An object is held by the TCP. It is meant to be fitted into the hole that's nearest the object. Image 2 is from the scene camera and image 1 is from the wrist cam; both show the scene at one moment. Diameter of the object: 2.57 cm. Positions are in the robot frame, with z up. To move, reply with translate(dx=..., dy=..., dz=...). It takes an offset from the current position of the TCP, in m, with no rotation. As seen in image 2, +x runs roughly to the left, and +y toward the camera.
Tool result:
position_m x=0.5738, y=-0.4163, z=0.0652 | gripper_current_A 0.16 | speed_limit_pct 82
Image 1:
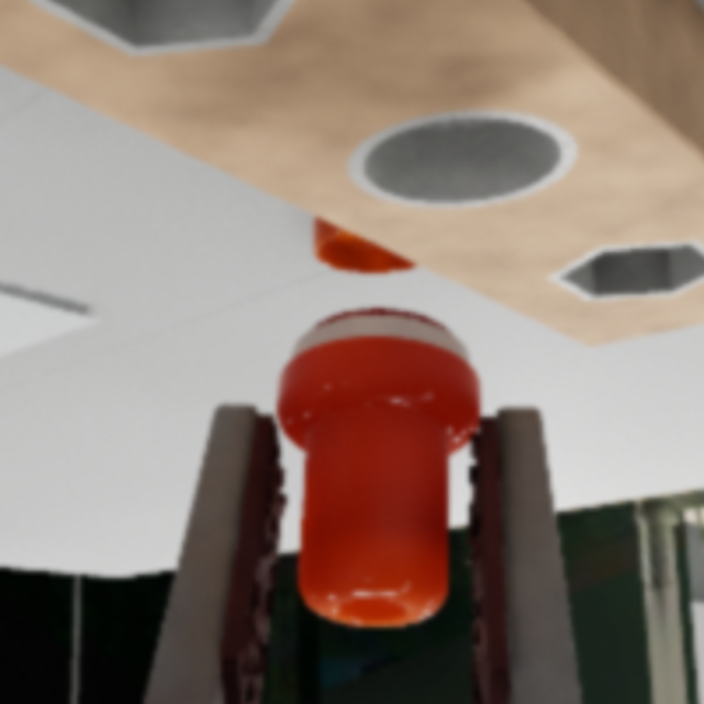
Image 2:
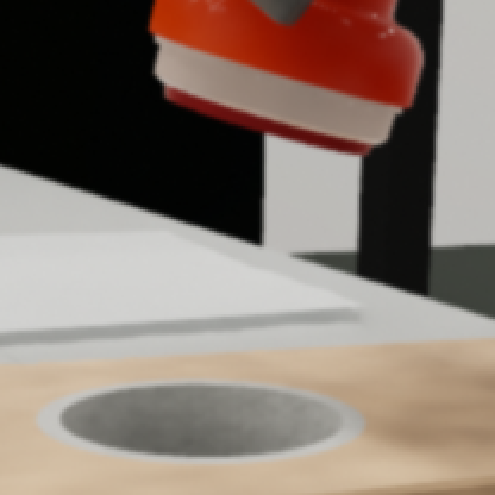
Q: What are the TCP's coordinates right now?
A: x=0.5738, y=-0.4163, z=0.0652
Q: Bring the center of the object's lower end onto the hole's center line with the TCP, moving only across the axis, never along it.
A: translate(dx=0.0041, dy=0.0112, dz=0.0000)
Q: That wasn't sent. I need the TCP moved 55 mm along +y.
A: translate(dx=0.0000, dy=0.0550, dz=0.0000)
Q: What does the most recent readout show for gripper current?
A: 0.16 A
